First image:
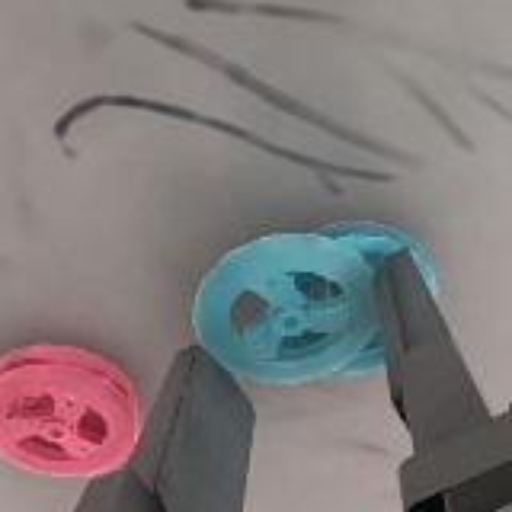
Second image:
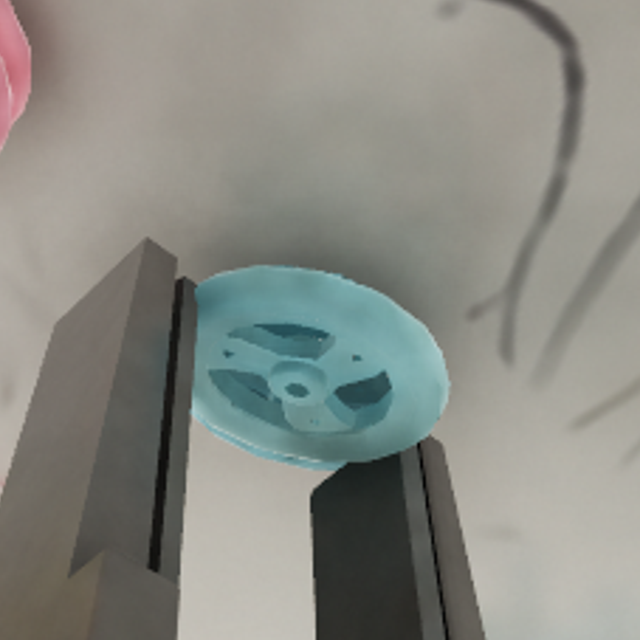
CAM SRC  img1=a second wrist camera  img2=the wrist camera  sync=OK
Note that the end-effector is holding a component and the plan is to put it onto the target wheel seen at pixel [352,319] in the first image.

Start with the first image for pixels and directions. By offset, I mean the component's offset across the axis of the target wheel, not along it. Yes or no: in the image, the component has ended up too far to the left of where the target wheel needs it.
Yes

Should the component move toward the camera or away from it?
away

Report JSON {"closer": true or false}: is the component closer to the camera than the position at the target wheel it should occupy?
{"closer": true}

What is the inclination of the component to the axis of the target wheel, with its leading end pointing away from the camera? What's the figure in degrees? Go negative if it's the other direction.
0.5
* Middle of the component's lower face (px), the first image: (287, 302)
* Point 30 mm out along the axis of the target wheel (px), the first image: (391, 452)
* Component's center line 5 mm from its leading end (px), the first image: (291, 322)
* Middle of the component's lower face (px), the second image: (306, 350)
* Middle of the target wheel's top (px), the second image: (296, 407)
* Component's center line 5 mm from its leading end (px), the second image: (297, 390)
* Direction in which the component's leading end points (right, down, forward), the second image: [0.20, -0.69, 0.70]
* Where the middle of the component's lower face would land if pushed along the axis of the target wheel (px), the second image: (307, 345)
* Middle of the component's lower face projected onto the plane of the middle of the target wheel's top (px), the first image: (286, 300)

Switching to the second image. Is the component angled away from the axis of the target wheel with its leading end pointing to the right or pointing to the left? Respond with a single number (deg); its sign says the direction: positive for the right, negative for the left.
-0.2

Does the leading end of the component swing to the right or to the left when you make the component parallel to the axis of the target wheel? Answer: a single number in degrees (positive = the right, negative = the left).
0.2
